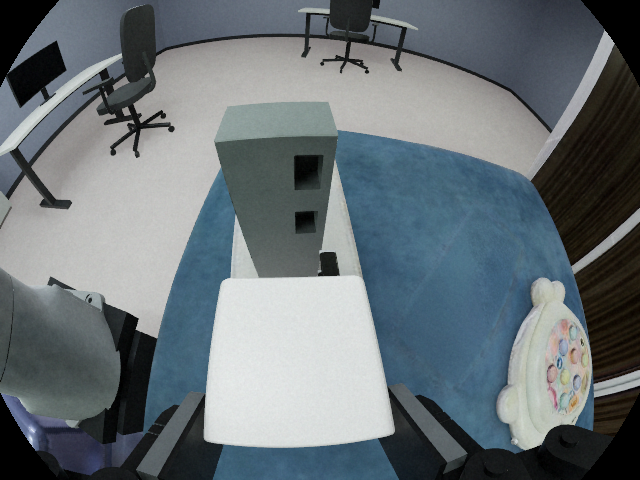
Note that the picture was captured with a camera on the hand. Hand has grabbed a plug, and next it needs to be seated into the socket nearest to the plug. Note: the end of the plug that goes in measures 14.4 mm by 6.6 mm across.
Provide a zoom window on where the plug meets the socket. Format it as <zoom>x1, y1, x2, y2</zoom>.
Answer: <zoom>190, 100, 480, 390</zoom>
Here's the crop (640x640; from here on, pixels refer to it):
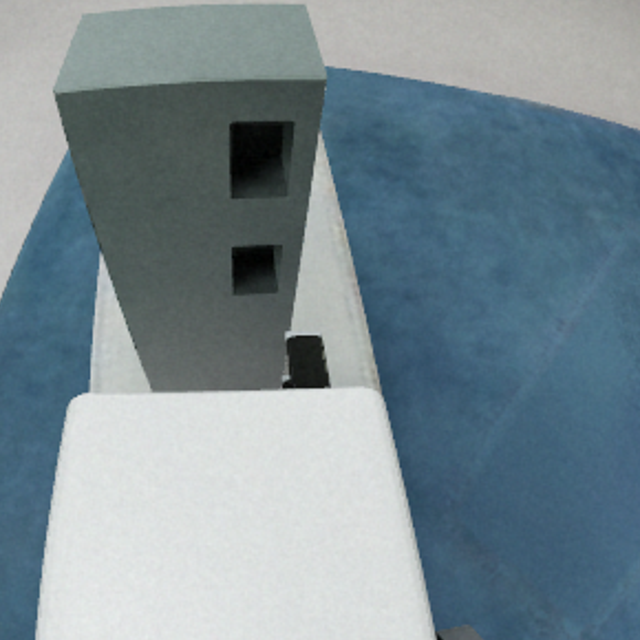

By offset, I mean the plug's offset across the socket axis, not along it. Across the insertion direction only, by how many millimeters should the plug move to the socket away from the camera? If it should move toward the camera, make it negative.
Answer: +8 mm

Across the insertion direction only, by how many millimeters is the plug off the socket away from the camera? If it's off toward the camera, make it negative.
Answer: -8 mm

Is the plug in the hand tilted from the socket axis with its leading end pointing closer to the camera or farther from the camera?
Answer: farther

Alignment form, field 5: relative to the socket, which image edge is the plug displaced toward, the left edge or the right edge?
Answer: Right edge

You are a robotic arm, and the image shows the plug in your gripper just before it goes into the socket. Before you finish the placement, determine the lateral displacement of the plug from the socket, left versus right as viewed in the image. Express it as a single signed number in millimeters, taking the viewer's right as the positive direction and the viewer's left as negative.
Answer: +7 mm

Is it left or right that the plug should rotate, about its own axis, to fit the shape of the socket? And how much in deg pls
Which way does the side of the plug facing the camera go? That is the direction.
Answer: left, 1°

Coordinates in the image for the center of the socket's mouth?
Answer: [256, 271]

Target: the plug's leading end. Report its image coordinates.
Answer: [300, 355]

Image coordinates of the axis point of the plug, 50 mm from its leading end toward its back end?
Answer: [335, 624]

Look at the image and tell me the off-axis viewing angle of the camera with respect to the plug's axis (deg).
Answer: 50°

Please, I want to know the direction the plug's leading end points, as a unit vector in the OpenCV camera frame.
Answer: [-0.09, -0.71, 0.70]

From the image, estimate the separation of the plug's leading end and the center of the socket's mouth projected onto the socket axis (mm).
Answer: 26 mm
